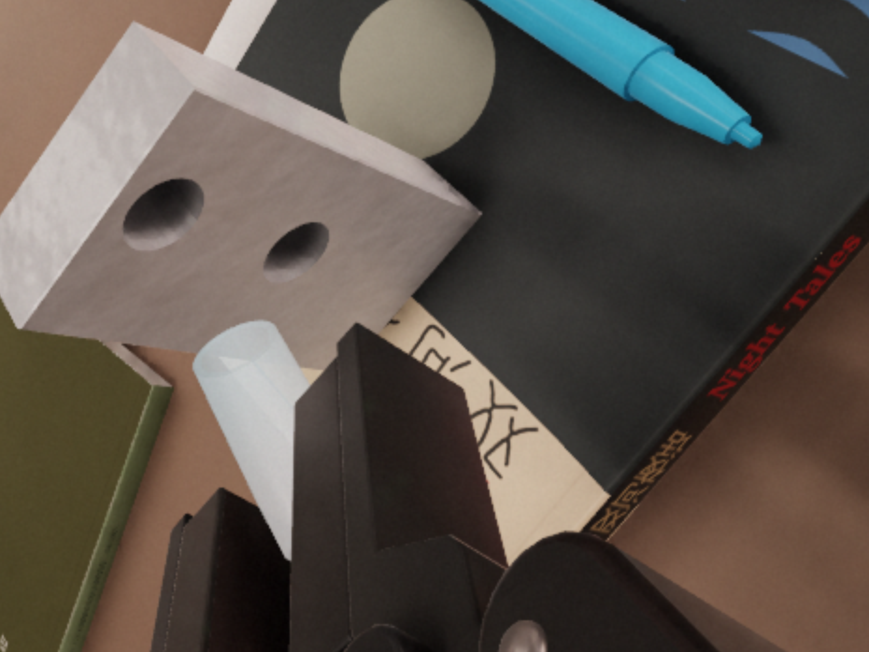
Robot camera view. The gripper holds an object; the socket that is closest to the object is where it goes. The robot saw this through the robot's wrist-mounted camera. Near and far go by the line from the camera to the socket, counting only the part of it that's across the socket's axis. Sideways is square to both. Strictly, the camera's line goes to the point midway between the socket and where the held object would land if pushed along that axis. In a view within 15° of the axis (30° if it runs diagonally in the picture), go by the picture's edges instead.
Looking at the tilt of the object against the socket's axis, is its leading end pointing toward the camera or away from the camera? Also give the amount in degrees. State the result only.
Toward, 4°

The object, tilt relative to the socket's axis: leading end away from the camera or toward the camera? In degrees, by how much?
Toward, 4°

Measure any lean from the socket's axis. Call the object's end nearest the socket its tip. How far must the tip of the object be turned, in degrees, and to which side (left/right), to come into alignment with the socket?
7 degrees, left

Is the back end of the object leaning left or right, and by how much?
Left, 7°

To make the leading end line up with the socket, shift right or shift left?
Right

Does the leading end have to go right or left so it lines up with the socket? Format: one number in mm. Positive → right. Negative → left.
4.0
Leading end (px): (235, 349)
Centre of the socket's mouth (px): (164, 215)
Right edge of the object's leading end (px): (275, 326)
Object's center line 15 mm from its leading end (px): (277, 429)

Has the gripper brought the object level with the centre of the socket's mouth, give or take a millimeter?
No
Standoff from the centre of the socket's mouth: 31.7 mm
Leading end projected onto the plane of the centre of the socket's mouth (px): (146, 227)
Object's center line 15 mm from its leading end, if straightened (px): (286, 420)
